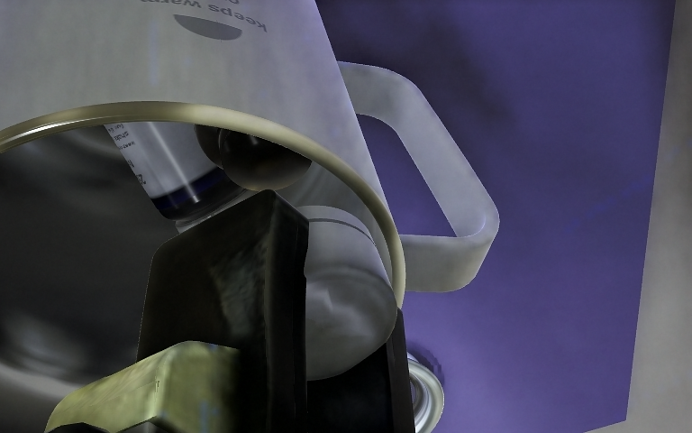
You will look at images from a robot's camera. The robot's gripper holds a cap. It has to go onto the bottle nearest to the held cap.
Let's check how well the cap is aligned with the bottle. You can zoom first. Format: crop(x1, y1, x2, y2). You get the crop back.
crop(20, 73, 380, 433)
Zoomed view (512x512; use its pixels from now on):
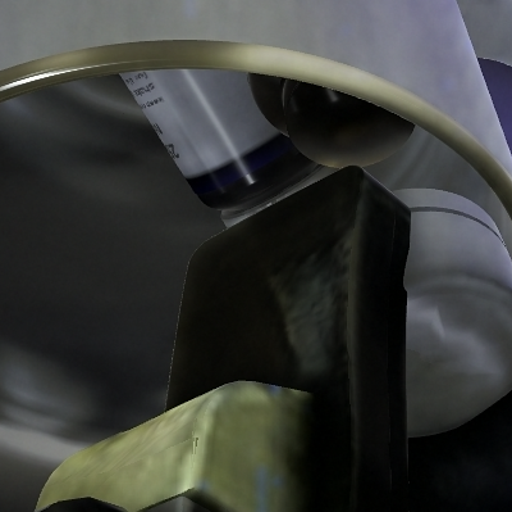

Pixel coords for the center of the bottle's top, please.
(352, 117)

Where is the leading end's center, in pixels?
(401, 270)

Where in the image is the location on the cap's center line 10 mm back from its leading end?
(422, 339)

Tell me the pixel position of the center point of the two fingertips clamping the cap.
(376, 291)

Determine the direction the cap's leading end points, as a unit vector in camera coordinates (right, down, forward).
[-0.25, -0.61, 0.75]

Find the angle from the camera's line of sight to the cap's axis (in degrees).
43°

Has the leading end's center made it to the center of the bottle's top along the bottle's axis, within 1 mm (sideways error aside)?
no

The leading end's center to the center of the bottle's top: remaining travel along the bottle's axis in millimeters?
28.4 mm

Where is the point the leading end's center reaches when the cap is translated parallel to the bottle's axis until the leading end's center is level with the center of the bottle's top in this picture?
(365, 103)

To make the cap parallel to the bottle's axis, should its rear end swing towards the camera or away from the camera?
away

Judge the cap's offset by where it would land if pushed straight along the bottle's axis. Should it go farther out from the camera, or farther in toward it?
Farther out from the camera, 1.7 mm.

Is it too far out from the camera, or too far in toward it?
Too far in toward the camera, 1.7 mm.

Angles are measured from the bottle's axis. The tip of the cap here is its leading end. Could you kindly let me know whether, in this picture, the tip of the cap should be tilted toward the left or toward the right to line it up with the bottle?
The tip should be tilted toward the right.

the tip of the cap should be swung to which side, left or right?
right

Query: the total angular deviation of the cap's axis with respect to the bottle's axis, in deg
5°
